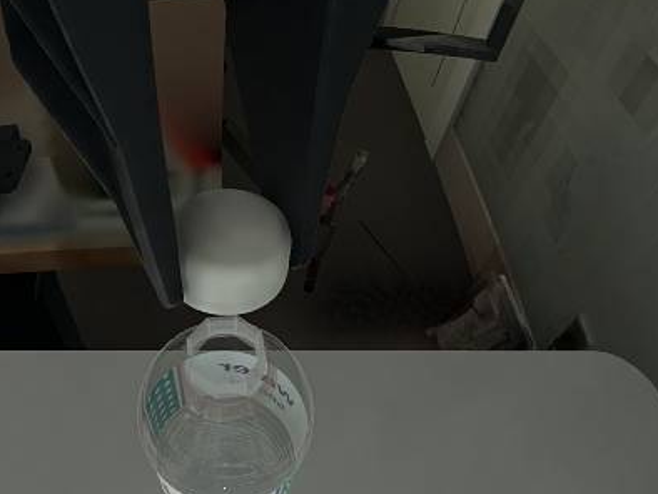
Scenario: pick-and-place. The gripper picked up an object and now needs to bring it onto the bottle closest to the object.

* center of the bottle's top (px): (225, 348)
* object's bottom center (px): (226, 264)
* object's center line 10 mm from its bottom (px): (228, 235)
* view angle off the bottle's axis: 30 degrees
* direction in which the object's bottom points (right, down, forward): [-0.22, 0.51, 0.83]
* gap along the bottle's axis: 33.1 mm
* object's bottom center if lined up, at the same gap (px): (227, 276)
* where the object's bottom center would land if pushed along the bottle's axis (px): (224, 338)

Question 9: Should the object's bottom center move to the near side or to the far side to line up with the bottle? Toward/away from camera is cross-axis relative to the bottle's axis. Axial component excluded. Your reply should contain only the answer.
near side

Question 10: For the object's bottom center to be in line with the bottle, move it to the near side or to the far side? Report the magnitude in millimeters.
3.4 mm to the near side
